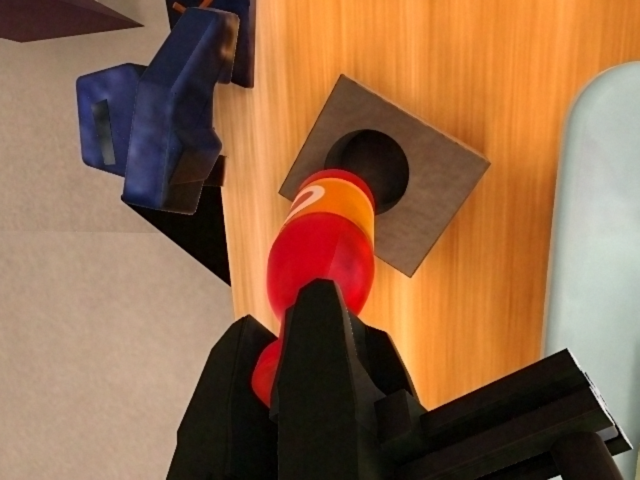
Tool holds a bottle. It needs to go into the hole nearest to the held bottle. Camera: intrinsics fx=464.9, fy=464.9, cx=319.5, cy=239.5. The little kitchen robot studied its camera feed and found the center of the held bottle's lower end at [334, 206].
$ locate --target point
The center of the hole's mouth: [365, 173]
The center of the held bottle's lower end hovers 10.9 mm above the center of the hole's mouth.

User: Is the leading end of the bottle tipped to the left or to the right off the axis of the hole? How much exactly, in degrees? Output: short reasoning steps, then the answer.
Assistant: Leading end at [334, 206]
50 mm back along its center line: [322, 262]
If it were straight, that would be at [294, 234]
The difference has a component of 26.0 px to the right
At about 3.03 px/mm, that's 26.0 / 3.03 = 8.6 mm
Its tail end leans asin(8.6 / 50) = 10° that way, so its leading end points to the left
So: left, 10°
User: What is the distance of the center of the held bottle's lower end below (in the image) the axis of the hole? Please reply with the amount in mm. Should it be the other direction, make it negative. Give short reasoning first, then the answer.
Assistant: Leading end at [334, 206], hole at [365, 173]
Gap along the axis ≈ 10.9 mm
Pushed straight in, it lands at [340, 202]
Its miss has a component of 29.5 px toward the bottom of the picture
Scale that way ≈ 2.32 px/mm
Offset = 29.5 / 2.32 = 12.7 mm
So: 12.7
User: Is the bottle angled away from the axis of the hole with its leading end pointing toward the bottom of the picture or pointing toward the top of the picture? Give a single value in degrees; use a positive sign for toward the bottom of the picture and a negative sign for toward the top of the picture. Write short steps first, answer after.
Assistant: Leading end at [334, 206]
50 mm back along its center line: [322, 262]
If it were straight, that would be at [294, 234]
The difference has a component of 27.9 px toward the bottom of the picture
At about 3.05 px/mm, that's 27.9 / 3.05 = 9.1 mm
Its tail end leans asin(9.1 / 50) = 10° that way, so its leading end points toward the top of the picture
So: -10
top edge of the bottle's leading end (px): [334, 168]
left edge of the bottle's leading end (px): [295, 207]
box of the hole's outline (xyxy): [323, 129, 409, 216]
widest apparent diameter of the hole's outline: 87 px
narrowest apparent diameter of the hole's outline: 85 px
